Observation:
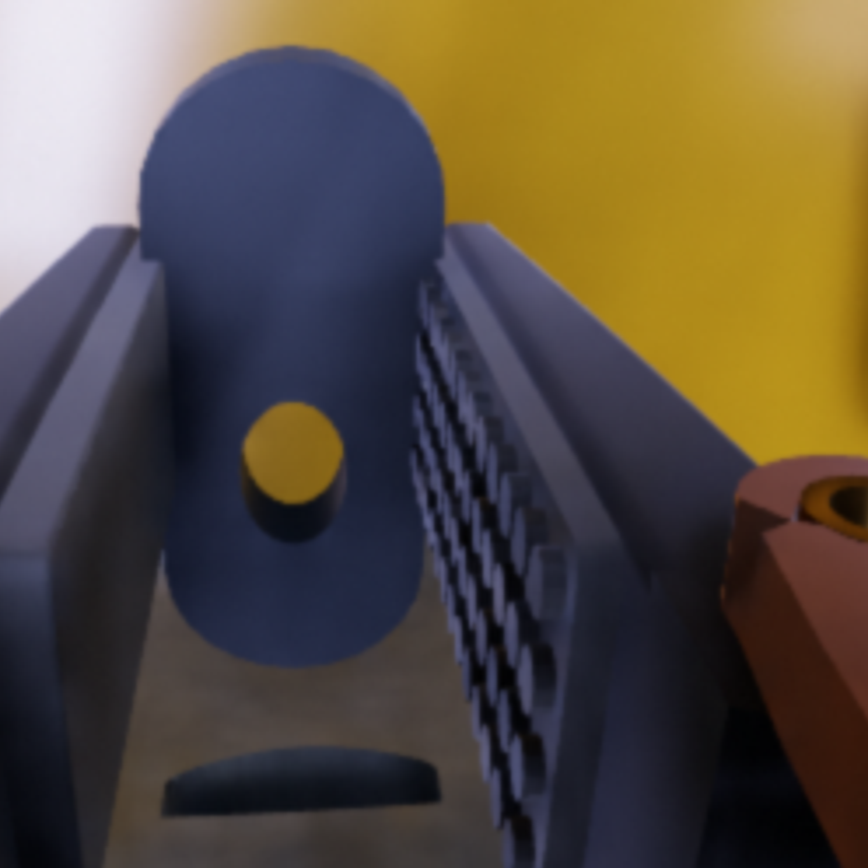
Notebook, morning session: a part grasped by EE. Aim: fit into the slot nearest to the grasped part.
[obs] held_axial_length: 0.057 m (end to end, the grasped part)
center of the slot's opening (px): (300, 778)
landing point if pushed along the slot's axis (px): (303, 767)
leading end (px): (293, 648)
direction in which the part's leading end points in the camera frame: [0.01, 0.83, 0.55]
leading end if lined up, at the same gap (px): (291, 658)
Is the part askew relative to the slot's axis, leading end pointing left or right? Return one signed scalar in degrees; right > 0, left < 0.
-3
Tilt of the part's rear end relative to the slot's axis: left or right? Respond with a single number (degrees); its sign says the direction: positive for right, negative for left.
3
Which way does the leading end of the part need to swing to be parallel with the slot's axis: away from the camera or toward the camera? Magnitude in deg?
toward, 10 deg
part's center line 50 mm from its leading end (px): (292, 139)
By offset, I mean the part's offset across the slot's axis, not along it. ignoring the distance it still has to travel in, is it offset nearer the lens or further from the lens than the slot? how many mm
further from the lens, 1.8 mm
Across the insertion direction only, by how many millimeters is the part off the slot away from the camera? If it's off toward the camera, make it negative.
+1.8 mm
